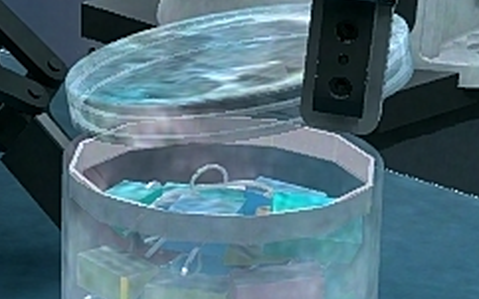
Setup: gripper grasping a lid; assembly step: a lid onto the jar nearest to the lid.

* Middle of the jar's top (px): (223, 163)
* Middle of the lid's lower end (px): (242, 91)
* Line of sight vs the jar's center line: 71°
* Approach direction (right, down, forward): [-0.03, 0.95, 0.32]
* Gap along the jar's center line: 28.9 mm
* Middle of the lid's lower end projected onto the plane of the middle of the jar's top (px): (239, 184)

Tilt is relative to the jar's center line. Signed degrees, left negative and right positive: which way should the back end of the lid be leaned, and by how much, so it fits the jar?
+11°

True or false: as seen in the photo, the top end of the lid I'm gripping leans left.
True

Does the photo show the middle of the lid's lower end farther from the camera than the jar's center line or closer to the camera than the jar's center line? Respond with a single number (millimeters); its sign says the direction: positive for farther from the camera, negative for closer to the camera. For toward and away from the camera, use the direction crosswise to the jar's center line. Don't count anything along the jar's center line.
-18.3

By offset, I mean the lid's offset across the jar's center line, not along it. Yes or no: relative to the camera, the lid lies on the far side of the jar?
No

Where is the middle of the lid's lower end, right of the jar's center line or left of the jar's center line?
Right

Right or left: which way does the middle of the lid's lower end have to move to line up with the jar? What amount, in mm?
Left, 5.1 mm

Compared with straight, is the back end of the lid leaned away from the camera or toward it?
Away from the camera

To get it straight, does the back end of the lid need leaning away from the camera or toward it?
Toward the camera
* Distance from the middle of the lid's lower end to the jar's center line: 19.0 mm
